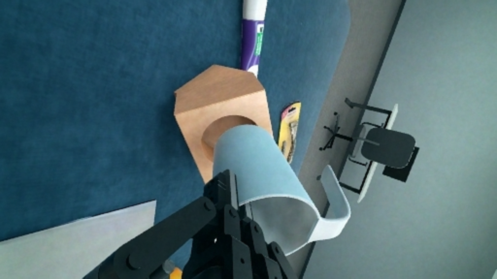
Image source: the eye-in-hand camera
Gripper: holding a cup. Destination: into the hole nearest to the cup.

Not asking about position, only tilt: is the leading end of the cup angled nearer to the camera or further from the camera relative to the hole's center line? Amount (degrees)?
0°

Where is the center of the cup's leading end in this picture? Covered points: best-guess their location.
[244, 149]

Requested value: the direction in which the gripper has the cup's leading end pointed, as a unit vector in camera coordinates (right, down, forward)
[-0.17, -0.56, 0.81]

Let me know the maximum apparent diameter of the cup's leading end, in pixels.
60

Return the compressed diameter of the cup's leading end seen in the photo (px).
47

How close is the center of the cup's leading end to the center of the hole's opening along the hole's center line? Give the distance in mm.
22.5 mm

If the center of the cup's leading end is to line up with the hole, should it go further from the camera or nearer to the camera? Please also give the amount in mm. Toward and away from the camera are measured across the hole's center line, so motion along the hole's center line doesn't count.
2.0 mm further

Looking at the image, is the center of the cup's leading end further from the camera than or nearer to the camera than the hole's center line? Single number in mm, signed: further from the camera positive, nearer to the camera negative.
-2.0

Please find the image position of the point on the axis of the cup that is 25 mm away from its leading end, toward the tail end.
[248, 164]

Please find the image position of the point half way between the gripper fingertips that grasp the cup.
[227, 188]

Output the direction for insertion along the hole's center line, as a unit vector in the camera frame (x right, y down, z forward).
[-0.20, -0.54, 0.81]

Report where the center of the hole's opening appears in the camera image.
[232, 142]

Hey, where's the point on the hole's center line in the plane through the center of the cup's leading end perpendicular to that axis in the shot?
[235, 154]

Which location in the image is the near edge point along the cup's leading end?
[237, 125]

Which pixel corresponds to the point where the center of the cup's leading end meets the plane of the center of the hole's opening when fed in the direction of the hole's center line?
[240, 138]
